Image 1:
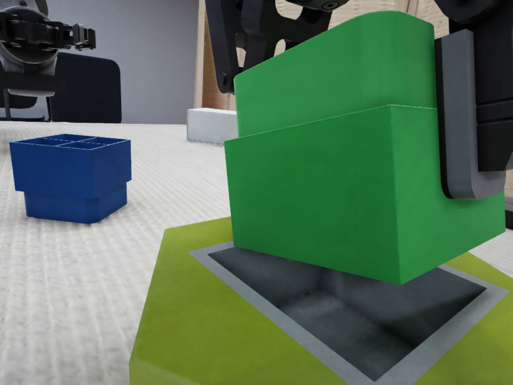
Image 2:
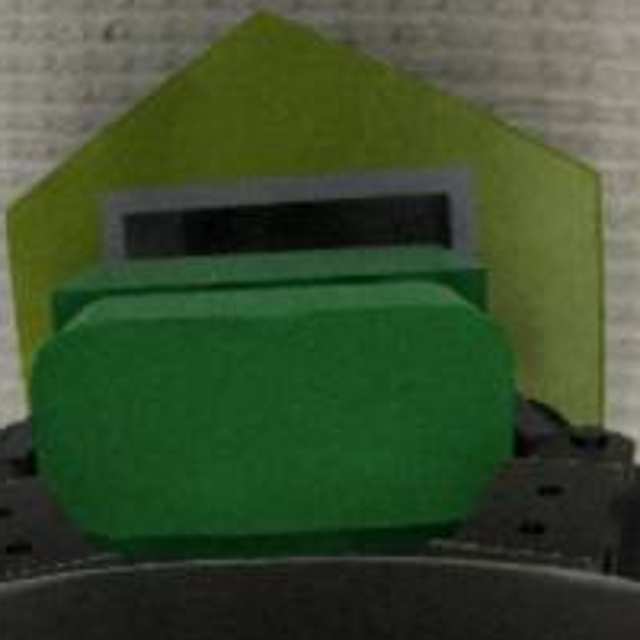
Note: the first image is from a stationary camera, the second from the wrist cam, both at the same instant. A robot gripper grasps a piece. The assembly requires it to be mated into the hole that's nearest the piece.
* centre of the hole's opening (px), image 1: (342, 270)
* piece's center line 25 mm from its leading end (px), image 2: (276, 463)
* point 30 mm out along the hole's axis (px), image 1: (356, 183)
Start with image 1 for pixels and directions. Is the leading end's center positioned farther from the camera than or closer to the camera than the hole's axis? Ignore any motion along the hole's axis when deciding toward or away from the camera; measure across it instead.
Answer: farther
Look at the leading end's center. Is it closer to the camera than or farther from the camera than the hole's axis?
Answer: farther
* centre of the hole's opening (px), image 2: (289, 368)
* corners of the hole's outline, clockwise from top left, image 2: (121, 213), (448, 192), (459, 525), (153, 516)
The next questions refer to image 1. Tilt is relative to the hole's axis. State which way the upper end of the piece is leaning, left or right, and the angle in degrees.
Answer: Left, 12.7 degrees
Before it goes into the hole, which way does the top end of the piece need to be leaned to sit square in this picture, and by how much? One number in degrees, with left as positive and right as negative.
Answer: -12.7°
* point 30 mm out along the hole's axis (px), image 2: (246, 411)
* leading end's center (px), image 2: (274, 418)
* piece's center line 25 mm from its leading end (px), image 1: (357, 164)
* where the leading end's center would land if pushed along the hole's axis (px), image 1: (357, 266)
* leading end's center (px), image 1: (362, 239)
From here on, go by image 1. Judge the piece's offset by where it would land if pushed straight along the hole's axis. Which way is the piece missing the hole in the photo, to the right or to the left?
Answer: It's missing it to the right.
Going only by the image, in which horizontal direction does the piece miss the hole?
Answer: Rightward
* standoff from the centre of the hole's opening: 10 mm
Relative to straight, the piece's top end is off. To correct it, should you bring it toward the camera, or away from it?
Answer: toward
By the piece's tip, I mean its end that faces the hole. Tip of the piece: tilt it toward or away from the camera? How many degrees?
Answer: Away, 8.6°
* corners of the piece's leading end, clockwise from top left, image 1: (233, 245), (345, 218), (506, 231), (401, 285)
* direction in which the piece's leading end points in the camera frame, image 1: [0.08, 0.99, 0.07]
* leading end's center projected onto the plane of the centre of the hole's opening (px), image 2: (287, 404)
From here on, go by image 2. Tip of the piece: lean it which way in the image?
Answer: Right
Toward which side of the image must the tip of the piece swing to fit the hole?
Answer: Right
